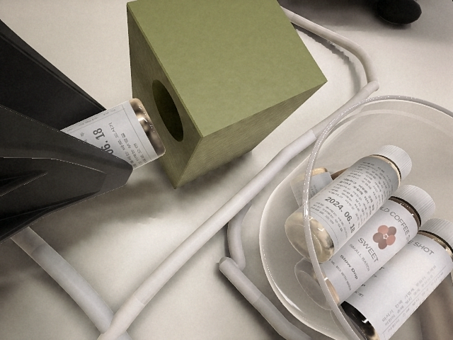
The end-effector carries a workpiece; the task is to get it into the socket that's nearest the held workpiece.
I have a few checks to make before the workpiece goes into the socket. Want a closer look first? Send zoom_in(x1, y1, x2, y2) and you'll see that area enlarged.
zoom_in(70, 50, 220, 200)
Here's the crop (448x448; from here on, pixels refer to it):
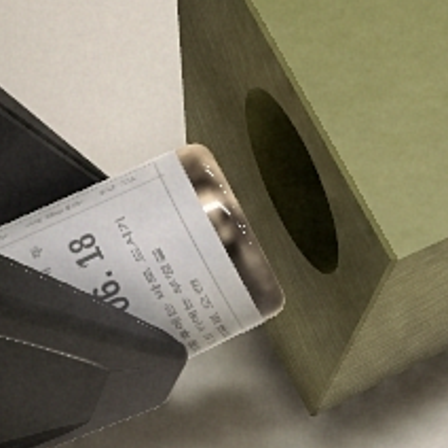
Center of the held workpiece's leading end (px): [248, 225]
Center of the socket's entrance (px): [290, 184]
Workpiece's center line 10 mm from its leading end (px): [175, 258]
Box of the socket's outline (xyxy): [245, 87, 338, 274]
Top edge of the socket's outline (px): [249, 88]
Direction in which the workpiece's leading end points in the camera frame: [0.87, -0.46, 0.17]
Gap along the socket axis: 6 mm
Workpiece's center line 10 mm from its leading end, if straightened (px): [174, 254]
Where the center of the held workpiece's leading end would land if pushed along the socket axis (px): [291, 207]
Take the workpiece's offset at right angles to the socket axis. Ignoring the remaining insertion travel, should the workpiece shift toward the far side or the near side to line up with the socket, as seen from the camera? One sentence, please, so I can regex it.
It should shift toward the near side.
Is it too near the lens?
No
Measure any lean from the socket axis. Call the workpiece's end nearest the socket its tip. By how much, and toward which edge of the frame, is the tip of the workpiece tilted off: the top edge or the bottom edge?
3° toward the top edge
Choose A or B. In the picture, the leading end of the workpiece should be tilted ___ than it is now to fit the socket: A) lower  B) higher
A
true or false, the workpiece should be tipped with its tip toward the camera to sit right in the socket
false
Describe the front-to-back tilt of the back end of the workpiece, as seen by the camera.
Leaning away from the camera
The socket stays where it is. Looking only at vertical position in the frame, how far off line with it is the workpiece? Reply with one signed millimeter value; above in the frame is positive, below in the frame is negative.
-3 mm
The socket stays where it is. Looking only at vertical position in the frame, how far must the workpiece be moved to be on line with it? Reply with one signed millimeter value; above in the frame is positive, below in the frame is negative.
+3 mm
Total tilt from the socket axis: 12 deg
